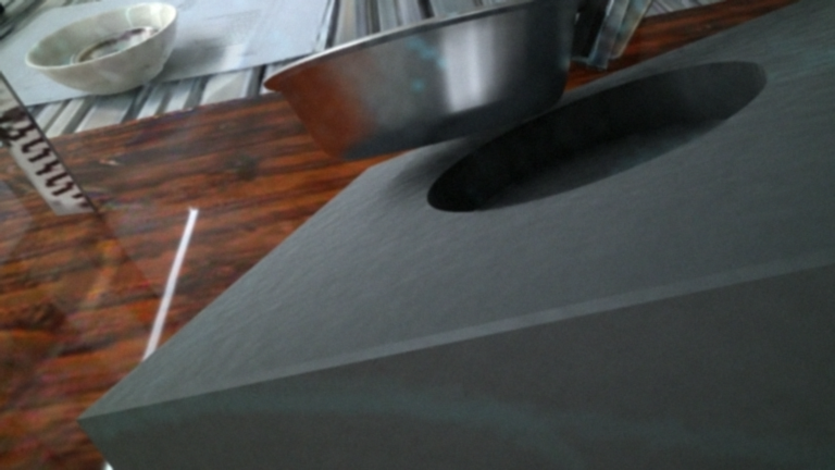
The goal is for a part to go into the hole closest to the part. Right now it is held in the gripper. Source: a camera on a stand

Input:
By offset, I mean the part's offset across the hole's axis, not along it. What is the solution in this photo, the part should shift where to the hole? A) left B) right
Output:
B

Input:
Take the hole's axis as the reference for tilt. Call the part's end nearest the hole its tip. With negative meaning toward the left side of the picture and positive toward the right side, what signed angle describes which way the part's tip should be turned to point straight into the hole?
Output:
+9.8°

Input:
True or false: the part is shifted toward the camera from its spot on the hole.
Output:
False

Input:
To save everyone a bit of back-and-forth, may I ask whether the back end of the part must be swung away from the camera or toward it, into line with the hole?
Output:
Toward

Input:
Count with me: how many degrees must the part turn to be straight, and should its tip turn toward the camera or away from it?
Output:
6.6 degrees, away from the camera.

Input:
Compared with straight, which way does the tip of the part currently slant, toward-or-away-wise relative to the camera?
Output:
Toward the camera
